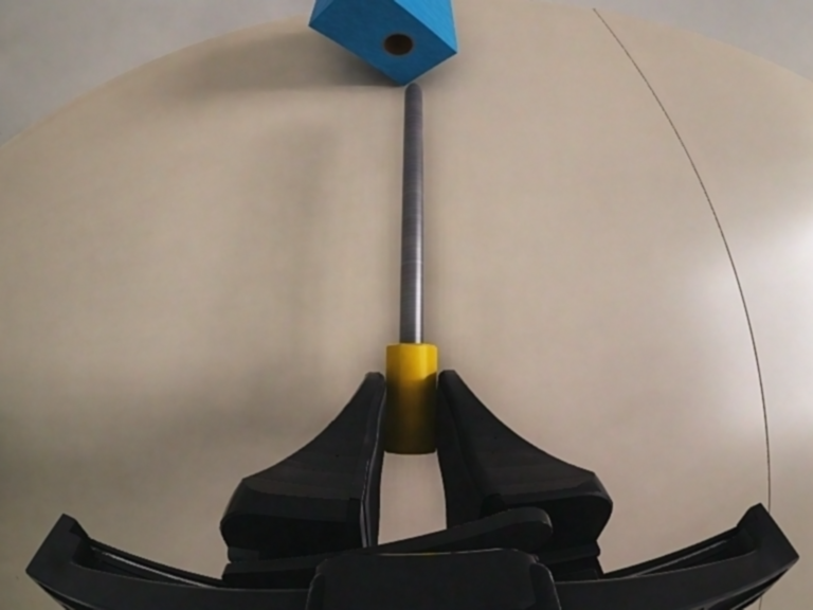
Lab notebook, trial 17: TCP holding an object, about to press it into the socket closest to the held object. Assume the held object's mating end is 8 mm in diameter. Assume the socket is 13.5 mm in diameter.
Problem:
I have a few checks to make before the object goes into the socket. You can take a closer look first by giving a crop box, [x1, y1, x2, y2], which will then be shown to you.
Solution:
[330, 30, 480, 180]
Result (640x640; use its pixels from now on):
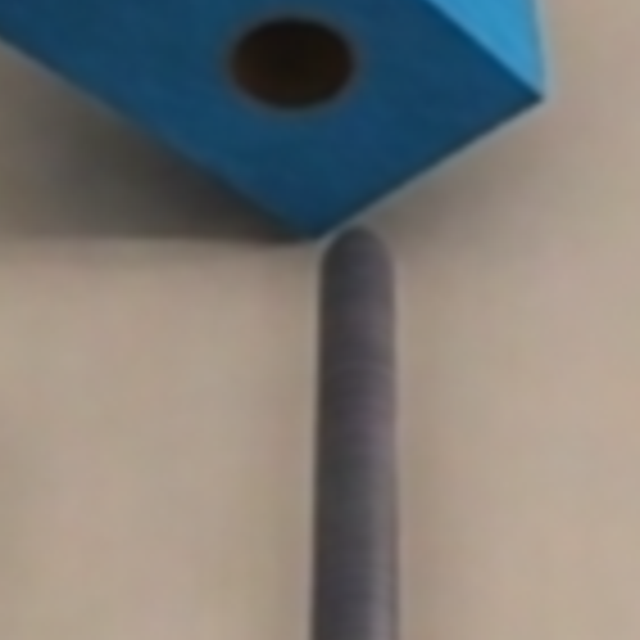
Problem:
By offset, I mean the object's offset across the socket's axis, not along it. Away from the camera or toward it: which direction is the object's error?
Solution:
Away from the camera.
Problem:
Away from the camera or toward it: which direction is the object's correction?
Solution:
Toward the camera.
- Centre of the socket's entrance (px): (292,64)
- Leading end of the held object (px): (357,241)
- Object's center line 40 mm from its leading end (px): (355,536)
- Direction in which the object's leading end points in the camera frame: [0.01, -0.97, 0.23]
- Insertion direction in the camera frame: [0.00, -0.97, 0.22]
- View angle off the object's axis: 44 degrees
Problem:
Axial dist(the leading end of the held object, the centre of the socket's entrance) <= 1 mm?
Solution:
No
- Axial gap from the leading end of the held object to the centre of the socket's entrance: 27.2 mm
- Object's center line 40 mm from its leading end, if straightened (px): (361,539)
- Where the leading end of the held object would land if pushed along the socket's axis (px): (355,86)
